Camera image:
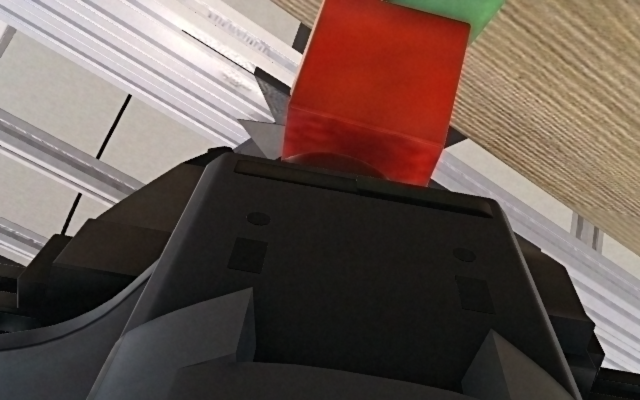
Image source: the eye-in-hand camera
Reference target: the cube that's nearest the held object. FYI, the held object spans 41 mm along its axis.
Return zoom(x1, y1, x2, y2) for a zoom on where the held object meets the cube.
zoom(180, 50, 520, 390)
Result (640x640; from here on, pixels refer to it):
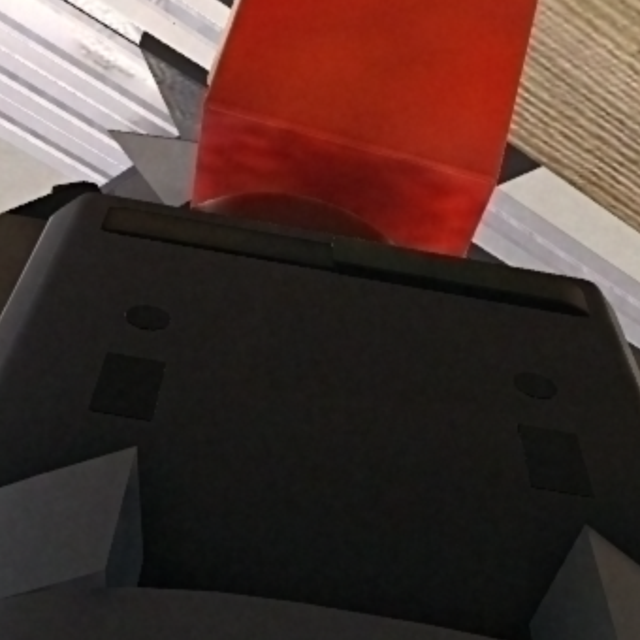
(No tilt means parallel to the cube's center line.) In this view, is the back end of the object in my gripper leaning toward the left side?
No
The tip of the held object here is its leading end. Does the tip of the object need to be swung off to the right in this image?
Yes.
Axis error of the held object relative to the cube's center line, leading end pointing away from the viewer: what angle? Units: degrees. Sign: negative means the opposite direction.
18
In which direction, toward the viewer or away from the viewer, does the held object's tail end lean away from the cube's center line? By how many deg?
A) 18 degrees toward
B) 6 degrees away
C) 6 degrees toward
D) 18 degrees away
A
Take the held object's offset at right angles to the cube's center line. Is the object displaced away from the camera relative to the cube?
Yes
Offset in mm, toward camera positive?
-1 mm
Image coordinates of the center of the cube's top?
(329, 222)
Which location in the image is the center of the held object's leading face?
(279, 294)
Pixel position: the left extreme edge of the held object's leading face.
(135, 263)
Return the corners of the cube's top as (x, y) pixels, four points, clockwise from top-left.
(199, 102), (505, 190), (436, 322), (182, 247)
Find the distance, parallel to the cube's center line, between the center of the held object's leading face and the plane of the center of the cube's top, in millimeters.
9 mm
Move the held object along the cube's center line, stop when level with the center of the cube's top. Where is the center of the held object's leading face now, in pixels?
(302, 217)
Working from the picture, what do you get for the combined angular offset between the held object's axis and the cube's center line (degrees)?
19 degrees
